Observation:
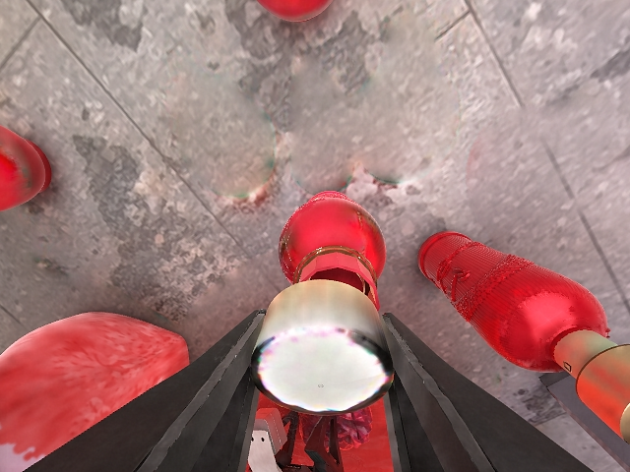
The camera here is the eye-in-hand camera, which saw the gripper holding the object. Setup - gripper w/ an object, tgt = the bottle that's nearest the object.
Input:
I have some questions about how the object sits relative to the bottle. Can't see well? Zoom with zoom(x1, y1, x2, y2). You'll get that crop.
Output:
zoom(220, 240, 440, 460)
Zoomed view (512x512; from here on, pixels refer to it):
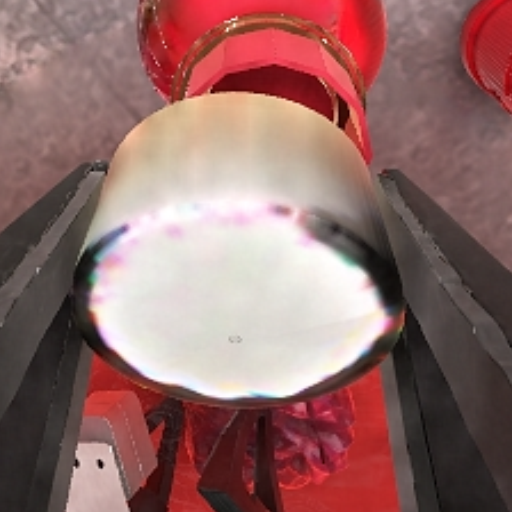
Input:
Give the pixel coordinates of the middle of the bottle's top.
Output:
x=271, y=151
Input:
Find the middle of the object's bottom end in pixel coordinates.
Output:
x=238, y=194
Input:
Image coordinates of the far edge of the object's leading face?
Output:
x=241, y=279
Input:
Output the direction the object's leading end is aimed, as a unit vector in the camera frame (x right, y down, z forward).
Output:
[0.05, -0.46, 0.89]
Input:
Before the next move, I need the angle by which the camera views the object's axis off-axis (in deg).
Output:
48 degrees
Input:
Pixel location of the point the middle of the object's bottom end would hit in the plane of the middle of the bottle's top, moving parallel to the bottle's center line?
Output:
x=239, y=149
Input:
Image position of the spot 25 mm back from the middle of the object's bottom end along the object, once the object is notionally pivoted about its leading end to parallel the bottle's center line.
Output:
x=234, y=310
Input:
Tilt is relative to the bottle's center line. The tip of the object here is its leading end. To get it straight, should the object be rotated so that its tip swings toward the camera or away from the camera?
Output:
Away from the camera
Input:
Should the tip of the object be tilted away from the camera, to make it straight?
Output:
Yes
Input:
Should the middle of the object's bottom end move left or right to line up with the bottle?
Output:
right
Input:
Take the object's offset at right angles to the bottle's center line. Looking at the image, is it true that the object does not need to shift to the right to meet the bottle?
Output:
No
